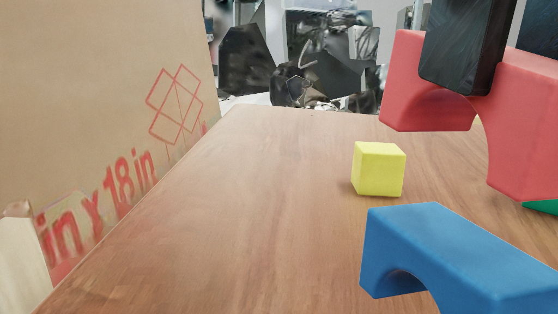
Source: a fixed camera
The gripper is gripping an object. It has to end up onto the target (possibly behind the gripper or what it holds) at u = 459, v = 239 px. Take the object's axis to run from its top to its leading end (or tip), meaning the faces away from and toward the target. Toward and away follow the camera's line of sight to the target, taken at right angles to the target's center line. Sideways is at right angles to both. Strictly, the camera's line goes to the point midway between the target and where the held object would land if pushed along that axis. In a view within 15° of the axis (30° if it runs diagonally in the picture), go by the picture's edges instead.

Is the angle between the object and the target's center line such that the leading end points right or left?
Left

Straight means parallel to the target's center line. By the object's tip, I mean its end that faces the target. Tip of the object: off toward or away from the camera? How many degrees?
Away, 2.7°

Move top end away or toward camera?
away

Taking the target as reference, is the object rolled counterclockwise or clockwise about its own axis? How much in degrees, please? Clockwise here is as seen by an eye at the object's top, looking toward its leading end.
Counterclockwise, 1.6°

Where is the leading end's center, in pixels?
(475, 154)

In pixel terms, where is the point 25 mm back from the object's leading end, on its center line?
(499, 68)

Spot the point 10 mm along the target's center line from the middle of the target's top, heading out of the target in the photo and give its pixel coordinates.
(465, 208)

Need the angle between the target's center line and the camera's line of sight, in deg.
67.8°

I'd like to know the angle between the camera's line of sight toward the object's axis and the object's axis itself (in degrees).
73.5°

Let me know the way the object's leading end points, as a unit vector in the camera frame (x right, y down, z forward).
[-0.14, 0.93, 0.35]

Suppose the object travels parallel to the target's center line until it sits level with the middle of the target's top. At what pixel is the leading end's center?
(460, 238)
